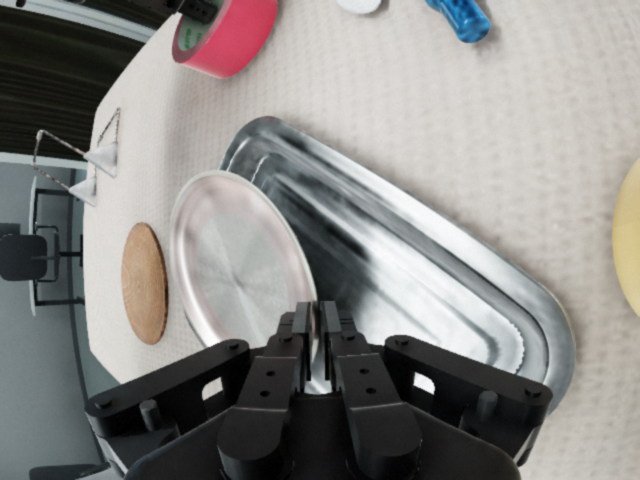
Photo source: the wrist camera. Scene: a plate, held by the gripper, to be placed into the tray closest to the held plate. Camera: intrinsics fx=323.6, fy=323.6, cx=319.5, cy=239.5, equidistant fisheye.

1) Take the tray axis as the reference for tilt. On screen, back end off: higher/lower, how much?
Lower, 14°
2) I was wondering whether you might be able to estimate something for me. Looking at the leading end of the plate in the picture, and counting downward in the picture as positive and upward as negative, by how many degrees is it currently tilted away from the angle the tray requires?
-14°
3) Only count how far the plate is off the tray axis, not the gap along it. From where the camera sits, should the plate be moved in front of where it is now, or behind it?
in front
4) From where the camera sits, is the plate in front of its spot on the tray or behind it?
behind
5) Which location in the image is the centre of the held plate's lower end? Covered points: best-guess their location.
[237, 283]
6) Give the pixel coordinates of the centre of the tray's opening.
[302, 323]
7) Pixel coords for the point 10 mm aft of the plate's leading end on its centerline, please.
[225, 288]
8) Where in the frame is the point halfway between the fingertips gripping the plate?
[316, 326]
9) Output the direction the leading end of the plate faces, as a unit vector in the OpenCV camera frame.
[0.58, -0.23, 0.78]
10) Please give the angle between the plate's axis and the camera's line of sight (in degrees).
55 degrees
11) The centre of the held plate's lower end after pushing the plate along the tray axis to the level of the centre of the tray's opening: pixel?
[253, 281]
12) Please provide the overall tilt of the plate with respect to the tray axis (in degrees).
14 degrees
